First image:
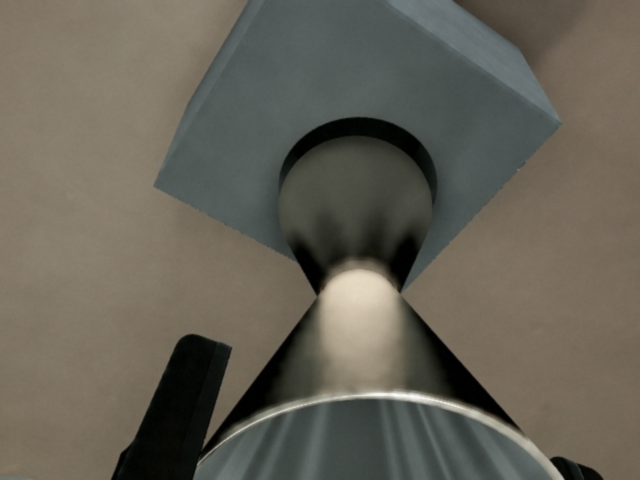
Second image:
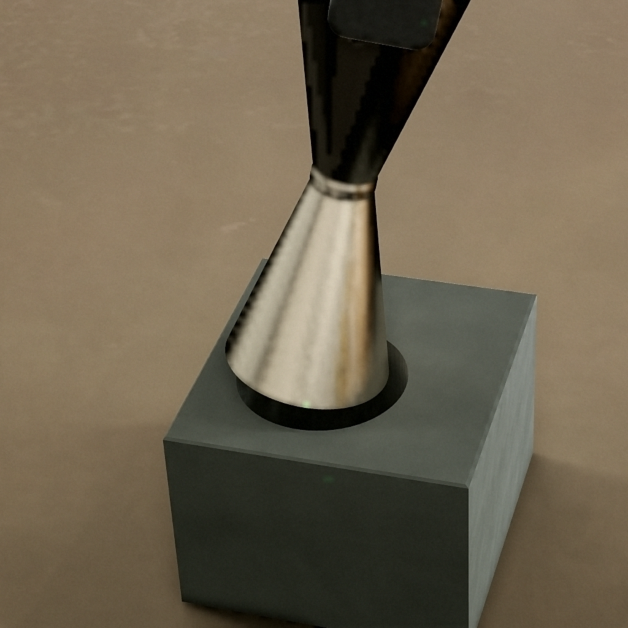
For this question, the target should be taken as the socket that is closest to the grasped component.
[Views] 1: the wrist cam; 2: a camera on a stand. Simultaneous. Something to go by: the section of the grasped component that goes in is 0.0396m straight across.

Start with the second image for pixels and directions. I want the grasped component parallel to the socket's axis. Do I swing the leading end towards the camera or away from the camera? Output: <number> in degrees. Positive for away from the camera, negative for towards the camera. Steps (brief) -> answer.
If it were straight, the grasped component would be seen about 52° from end-on
It's seen about 57° from end-on
Its back end leans 57 - 52 = 5° away from the camera, so its leading end points towards the camera
Answer: 5

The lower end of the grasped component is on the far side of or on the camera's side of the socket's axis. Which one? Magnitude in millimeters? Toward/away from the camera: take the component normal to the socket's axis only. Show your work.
The second image: leading end at [306, 361], socket at [322, 375]
The first image: leading end at [354, 210], socket at [357, 189]
Let g be the gap along the axis, d the offset away from the second image's camera, and s the offset to the right in the second image
s ≈ -3.4 mm
In the second image it looks 3.6 mm out along the axis: 0.79 g + 0.62 d = 3.6
In the first image it looks -0.9 mm across the axis (right is positive): -0.95 d + 0.31 s = -0.9
Solving: g = 4.7 mm, d = -0.2 mm
Answer: camera's side, 0.2 mm

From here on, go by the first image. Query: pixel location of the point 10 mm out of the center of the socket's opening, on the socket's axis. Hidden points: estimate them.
[358, 210]

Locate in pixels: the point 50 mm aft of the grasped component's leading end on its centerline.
[358, 298]

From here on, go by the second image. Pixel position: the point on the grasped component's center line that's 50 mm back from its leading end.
[343, 179]

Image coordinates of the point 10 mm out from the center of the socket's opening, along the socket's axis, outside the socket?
[320, 342]

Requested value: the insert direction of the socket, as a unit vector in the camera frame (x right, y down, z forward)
[0.05, 0.81, 0.59]

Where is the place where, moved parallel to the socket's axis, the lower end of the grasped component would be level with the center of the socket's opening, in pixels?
[307, 377]

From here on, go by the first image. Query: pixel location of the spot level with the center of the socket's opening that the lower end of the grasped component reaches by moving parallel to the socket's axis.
[354, 200]
